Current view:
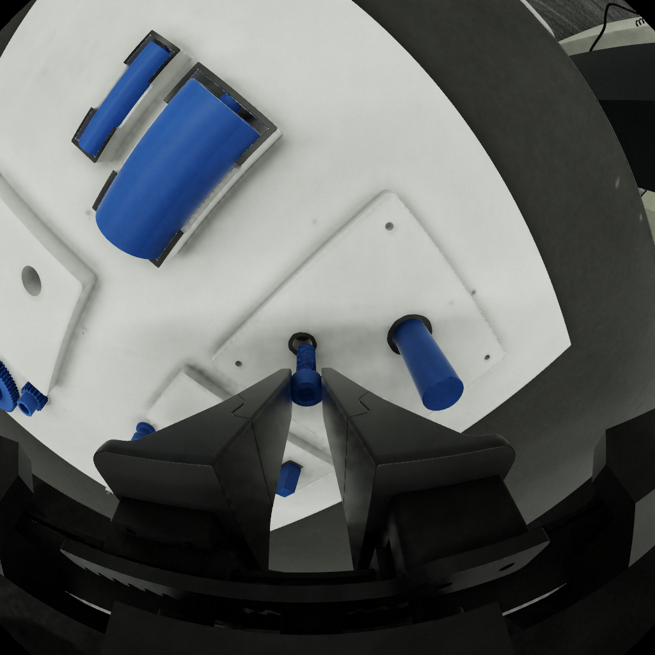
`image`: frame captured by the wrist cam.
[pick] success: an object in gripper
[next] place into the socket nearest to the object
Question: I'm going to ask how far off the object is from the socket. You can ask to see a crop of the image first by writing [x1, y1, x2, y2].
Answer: [260, 300, 360, 400]
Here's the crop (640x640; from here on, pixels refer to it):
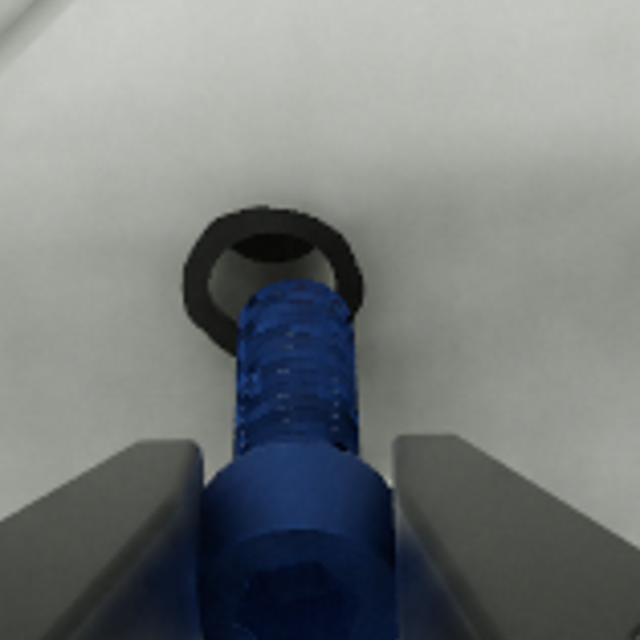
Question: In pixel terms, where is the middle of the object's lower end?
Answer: (295,327)
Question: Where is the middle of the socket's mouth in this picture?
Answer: (272,286)
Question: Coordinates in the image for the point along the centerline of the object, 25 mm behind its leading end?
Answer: (298,573)
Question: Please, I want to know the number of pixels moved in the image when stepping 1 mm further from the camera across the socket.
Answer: 12.1
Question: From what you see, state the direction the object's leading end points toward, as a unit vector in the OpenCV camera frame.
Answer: [-0.06, -0.52, 0.85]
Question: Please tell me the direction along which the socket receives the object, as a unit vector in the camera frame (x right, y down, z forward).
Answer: [-0.07, -0.50, 0.86]
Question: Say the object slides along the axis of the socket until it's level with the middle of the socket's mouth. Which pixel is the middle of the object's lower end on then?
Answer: (295,311)
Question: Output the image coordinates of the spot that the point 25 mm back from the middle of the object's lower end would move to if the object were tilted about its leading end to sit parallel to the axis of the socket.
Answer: (300,566)
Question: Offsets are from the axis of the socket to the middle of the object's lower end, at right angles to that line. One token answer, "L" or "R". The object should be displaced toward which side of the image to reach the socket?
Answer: L
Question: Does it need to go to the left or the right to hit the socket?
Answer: left
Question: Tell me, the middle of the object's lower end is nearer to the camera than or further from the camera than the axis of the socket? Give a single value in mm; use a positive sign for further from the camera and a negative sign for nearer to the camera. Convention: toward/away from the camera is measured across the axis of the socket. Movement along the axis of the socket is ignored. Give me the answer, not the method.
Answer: 2
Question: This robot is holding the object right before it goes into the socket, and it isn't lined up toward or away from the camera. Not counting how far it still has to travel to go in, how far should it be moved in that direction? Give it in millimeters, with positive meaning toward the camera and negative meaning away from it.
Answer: +2 mm
